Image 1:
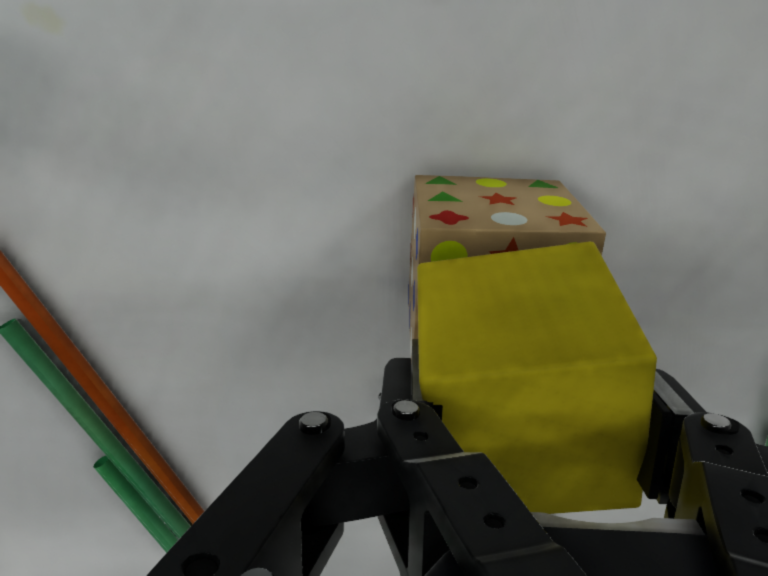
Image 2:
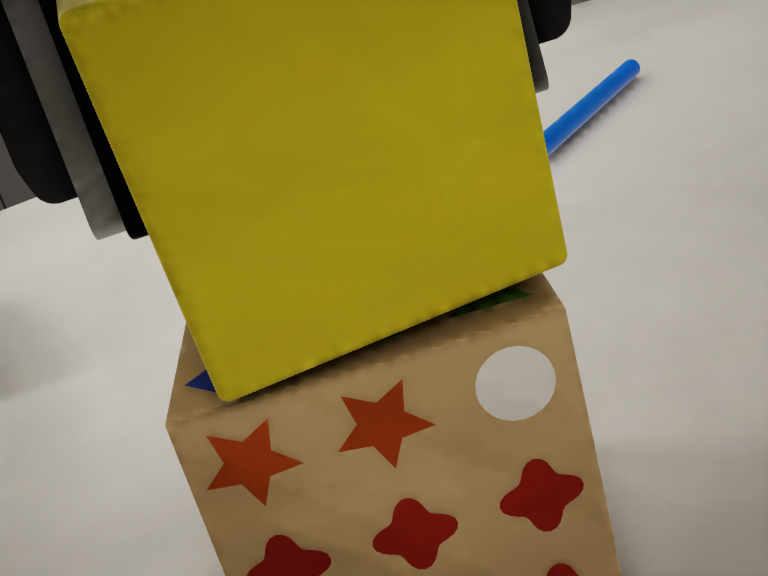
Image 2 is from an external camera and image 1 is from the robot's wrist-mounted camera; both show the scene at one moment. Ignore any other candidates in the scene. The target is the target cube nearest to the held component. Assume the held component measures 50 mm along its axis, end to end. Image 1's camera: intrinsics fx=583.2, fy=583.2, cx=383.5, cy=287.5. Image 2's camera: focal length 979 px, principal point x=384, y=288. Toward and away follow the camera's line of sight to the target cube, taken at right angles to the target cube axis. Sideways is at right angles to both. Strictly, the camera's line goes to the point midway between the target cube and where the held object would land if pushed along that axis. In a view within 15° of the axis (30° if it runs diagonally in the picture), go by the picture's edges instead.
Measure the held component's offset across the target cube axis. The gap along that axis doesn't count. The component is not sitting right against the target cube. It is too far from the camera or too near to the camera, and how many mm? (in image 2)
Too near to the camera, by 0.8 mm.
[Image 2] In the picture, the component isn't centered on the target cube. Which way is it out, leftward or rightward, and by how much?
Rightward, 0.7 mm
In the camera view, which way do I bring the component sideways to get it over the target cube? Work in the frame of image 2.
To the left
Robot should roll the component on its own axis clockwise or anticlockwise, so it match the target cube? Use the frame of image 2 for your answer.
clockwise
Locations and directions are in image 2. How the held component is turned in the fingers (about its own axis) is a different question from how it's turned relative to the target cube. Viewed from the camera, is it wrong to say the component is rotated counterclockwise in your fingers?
No
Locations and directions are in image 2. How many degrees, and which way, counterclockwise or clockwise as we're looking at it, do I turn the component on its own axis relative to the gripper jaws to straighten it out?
10.2 degrees clockwise
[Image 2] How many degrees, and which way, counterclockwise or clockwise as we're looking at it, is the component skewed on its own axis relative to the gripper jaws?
10.2 degrees counterclockwise
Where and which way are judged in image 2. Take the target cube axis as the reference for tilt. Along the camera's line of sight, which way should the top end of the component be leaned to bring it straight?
Away from the camera
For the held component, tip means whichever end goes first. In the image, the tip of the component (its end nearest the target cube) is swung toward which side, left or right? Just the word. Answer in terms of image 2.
right
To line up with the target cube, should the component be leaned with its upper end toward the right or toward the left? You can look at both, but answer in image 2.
Its upper end should be leaned toward the right.
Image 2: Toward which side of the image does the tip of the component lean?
Right
